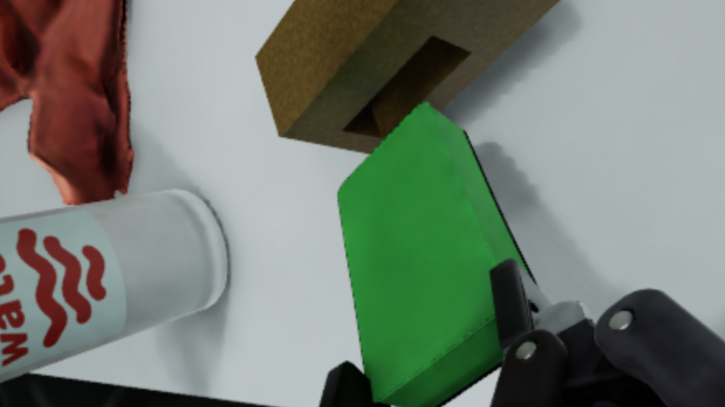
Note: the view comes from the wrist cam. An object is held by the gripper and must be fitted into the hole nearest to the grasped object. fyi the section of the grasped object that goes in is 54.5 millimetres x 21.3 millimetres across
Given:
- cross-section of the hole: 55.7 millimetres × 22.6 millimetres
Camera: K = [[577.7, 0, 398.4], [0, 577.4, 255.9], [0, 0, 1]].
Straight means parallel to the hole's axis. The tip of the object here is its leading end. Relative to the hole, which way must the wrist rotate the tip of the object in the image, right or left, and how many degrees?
Left, 2.0 degrees
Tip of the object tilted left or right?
Right
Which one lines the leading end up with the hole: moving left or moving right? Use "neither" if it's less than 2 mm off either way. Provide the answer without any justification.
Right
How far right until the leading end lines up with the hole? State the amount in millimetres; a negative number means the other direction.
+11.8
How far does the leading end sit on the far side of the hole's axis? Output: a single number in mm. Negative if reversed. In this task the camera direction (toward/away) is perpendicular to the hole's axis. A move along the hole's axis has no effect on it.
+12.4
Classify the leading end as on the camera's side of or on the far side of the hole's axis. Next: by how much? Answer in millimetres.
Far side, 12.4 mm
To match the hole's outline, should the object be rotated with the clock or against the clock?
against
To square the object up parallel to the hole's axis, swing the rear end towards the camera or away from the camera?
Away
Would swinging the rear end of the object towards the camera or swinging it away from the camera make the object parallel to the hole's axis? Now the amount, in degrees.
Away, 24.2°
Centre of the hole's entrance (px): (404, 93)
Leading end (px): (397, 157)
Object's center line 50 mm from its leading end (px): (422, 242)
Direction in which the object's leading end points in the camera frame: [-0.17, -0.70, 0.69]
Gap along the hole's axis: 18.5 mm
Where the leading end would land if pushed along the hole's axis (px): (383, 120)
